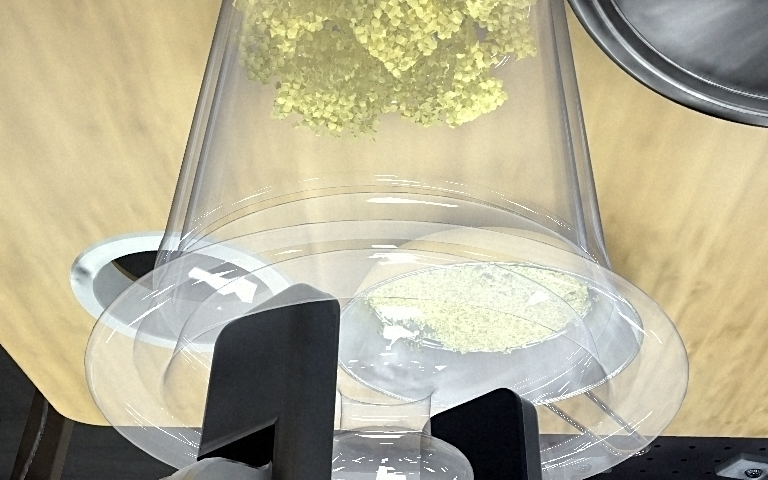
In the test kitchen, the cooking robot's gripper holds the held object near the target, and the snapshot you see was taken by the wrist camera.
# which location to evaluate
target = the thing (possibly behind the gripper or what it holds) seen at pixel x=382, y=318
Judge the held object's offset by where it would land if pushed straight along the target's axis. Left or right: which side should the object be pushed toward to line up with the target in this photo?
left

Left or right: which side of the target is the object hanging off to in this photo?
right

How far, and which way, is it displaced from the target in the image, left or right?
0.8 mm right

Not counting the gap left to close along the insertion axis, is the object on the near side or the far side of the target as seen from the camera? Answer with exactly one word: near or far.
near

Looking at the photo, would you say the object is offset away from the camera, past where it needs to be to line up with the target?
No
